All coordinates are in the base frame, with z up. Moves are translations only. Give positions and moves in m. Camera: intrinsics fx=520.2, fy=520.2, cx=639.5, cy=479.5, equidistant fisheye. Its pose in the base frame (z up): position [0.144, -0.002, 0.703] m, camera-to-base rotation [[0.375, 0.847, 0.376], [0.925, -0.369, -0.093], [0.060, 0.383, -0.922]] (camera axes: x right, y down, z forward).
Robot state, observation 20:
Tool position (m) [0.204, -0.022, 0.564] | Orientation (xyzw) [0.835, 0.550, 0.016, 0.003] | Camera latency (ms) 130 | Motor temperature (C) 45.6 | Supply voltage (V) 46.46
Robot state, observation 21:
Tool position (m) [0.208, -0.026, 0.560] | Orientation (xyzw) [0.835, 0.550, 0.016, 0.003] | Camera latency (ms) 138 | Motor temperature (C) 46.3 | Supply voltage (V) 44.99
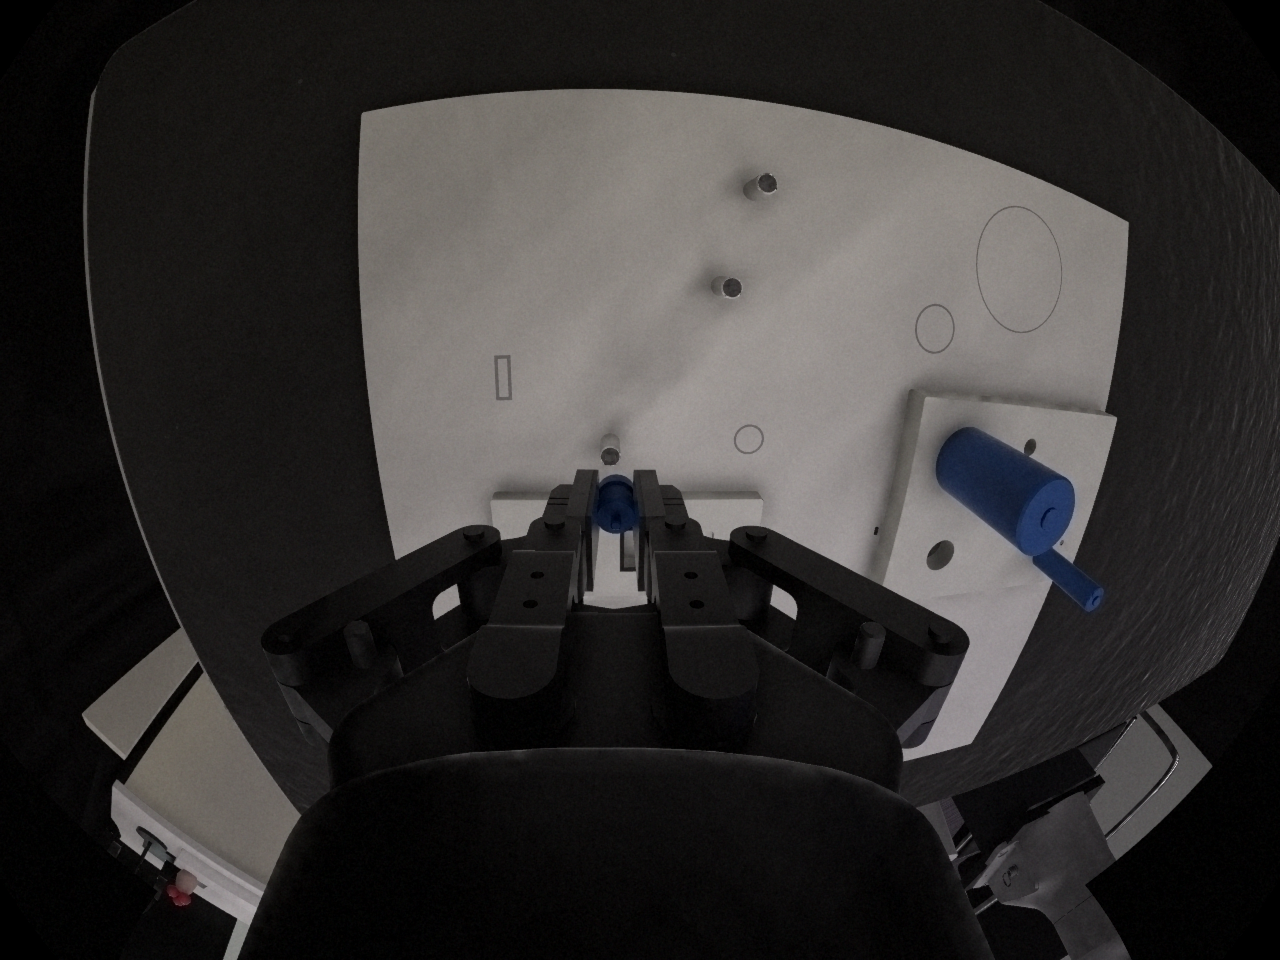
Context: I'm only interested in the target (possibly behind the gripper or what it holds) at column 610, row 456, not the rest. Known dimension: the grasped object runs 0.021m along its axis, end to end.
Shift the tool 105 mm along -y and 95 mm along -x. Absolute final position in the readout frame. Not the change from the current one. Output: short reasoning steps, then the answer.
Now at [0.208, -0.026, 0.560]
Move by [-0.095, -0.105, 0.000]
x: 0.208 - 0.095 = 0.113
y: -0.026 - 0.105 = -0.131
z: 0.560 + 0.000 = 0.560
Final answer: [0.113, -0.131, 0.560]
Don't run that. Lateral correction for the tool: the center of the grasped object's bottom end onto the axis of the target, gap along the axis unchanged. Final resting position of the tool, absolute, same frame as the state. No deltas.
[0.206, -0.027, 0.560]
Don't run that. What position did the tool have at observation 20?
[0.204, -0.022, 0.564]
